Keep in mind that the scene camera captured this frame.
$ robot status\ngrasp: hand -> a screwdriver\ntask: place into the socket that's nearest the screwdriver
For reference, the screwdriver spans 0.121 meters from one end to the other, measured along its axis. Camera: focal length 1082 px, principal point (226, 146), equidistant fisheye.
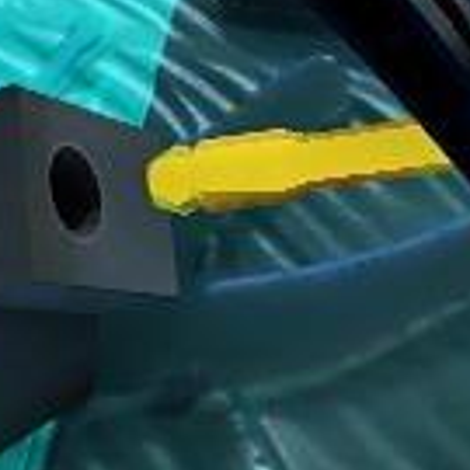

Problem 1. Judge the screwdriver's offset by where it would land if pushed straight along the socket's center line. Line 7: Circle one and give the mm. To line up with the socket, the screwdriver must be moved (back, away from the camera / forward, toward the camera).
Forward, toward the camera, 4.4 mm
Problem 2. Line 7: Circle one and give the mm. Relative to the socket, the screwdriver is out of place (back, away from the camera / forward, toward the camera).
Back, away from the camera, 4.4 mm
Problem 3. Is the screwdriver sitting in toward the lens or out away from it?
out
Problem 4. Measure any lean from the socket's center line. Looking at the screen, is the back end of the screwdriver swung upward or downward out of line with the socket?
downward
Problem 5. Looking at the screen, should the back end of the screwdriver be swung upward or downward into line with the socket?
upward
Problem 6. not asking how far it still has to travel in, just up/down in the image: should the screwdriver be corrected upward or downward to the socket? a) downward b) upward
b
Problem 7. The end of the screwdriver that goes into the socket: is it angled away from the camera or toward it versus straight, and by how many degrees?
Toward the camera, 12°
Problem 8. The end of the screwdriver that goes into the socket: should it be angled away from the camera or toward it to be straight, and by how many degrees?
Away from the camera, 12°
